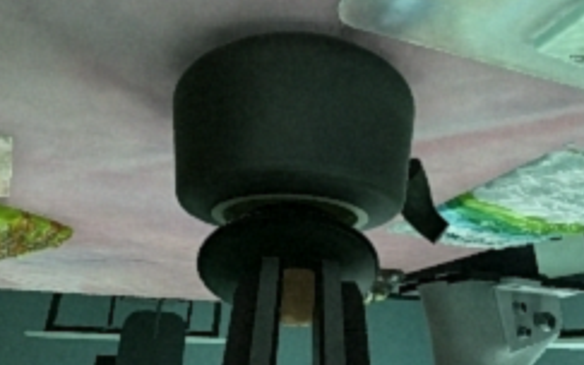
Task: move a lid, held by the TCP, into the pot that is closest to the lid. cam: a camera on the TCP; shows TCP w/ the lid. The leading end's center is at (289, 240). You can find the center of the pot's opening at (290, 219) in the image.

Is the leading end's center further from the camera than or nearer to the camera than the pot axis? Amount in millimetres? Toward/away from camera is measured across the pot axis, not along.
Unclear from this view: probably between 9 mm nearer and 5 mm further. A closer look or another angle would help.
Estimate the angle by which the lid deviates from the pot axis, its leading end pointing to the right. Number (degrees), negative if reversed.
0
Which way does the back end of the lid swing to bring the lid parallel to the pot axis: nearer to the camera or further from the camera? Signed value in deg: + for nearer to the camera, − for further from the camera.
-23
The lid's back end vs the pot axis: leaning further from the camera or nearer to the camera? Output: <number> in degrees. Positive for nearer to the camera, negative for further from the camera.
+23
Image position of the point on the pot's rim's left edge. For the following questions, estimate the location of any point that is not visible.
(221, 216)
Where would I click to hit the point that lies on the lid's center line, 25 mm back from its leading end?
(286, 307)
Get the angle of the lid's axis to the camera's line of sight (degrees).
55°
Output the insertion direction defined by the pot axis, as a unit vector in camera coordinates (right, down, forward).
[0.03, -0.90, 0.44]
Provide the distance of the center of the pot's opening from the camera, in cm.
17.3 cm
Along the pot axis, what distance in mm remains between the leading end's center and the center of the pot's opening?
9 mm
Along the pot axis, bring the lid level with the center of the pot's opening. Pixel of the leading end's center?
(290, 214)
